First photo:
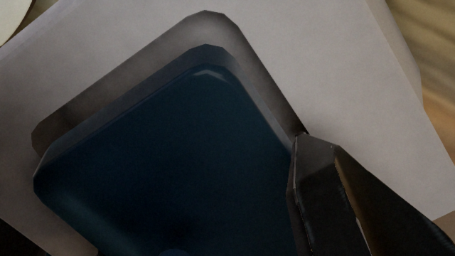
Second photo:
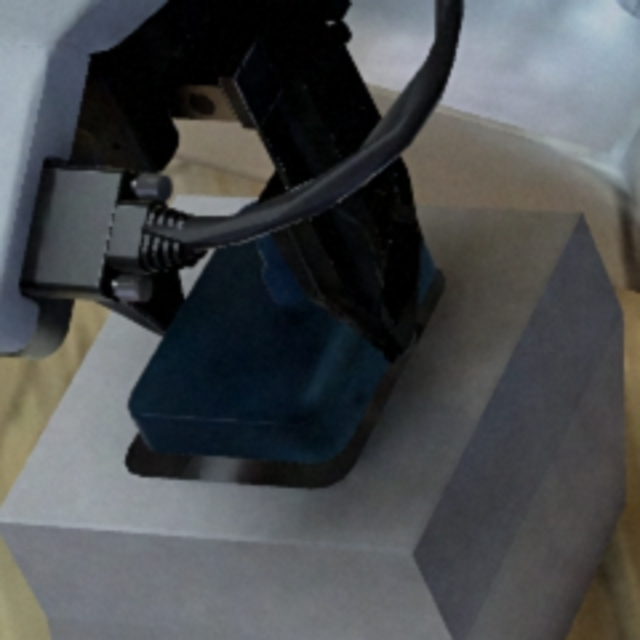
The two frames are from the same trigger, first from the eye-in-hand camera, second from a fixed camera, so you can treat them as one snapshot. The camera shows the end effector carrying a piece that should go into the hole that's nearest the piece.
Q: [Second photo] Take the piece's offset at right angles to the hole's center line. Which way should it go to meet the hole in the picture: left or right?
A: Left

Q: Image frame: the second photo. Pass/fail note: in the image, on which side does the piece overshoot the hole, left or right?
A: Right
